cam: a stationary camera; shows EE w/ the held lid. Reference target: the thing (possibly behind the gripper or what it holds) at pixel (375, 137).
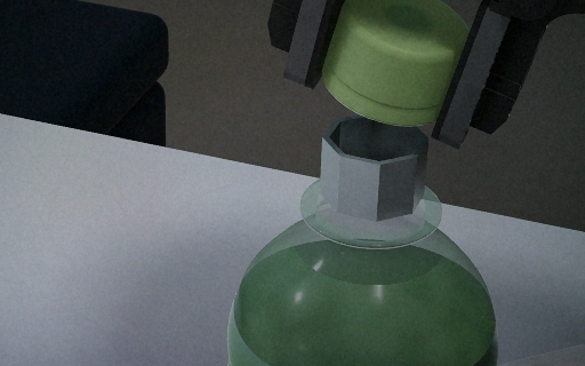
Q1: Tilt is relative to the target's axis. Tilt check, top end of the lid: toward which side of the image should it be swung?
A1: Left

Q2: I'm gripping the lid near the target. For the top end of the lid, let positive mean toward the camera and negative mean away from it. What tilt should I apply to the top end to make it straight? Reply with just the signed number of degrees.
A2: -5

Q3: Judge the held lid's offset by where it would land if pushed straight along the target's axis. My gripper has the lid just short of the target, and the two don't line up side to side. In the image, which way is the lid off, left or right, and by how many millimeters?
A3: Right, 1.5 mm

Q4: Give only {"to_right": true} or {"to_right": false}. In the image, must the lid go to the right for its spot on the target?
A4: {"to_right": false}
